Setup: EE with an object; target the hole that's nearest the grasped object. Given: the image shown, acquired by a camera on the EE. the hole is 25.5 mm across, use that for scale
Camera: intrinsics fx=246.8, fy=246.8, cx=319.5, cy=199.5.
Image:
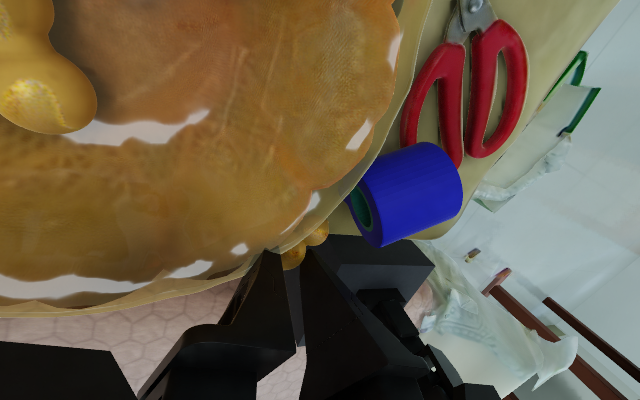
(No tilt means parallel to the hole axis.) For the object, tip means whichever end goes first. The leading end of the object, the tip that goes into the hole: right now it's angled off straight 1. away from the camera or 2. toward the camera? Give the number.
2
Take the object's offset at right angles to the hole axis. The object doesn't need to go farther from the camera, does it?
No, it doesn't.
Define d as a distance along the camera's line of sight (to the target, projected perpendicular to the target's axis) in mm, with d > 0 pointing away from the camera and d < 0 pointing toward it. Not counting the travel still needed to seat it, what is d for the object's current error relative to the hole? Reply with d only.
3.3
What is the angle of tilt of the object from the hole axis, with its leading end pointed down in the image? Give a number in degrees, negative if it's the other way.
-12
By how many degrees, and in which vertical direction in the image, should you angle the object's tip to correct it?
12° down
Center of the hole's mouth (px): (360, 207)
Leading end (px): (327, 220)
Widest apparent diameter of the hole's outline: 42 px
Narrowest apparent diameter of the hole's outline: 13 px
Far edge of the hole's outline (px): (355, 209)
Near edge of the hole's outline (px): (367, 205)
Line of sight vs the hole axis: 72°
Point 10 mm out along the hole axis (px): (345, 213)
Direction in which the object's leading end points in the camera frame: [0.84, -0.52, 0.11]
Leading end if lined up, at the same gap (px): (328, 219)
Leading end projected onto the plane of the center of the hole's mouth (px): (359, 208)
